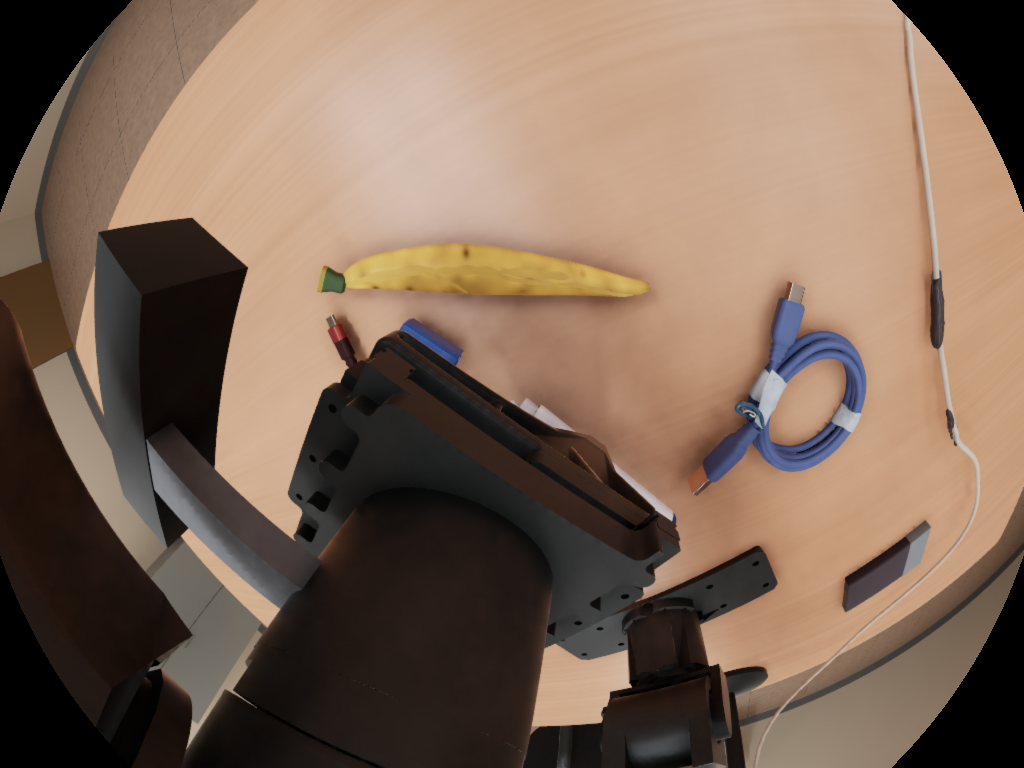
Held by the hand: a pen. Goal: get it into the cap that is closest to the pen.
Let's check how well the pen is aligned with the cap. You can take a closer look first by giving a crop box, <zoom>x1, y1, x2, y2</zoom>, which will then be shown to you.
<zoom>420, 310, 540, 430</zoom>
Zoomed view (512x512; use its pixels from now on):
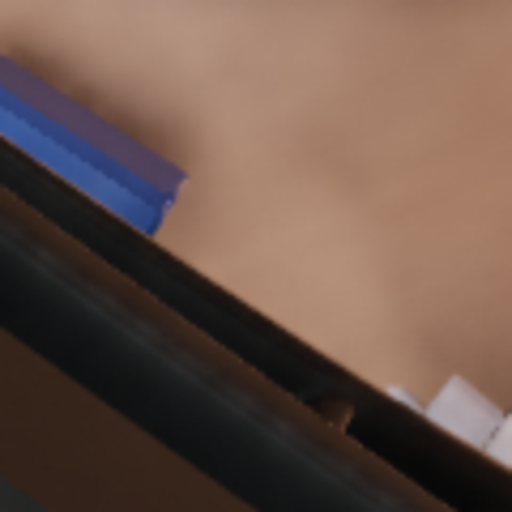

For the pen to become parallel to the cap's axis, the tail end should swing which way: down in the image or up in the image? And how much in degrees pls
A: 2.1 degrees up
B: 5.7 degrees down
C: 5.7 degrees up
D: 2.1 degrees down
C

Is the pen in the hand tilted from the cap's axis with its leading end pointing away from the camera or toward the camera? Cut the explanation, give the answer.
Away
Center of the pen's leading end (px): (380, 391)
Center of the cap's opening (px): (147, 238)
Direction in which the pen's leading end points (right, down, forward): [-0.78, -0.63, 0.04]
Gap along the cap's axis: 31.9 mm
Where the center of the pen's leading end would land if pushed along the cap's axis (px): (147, 236)
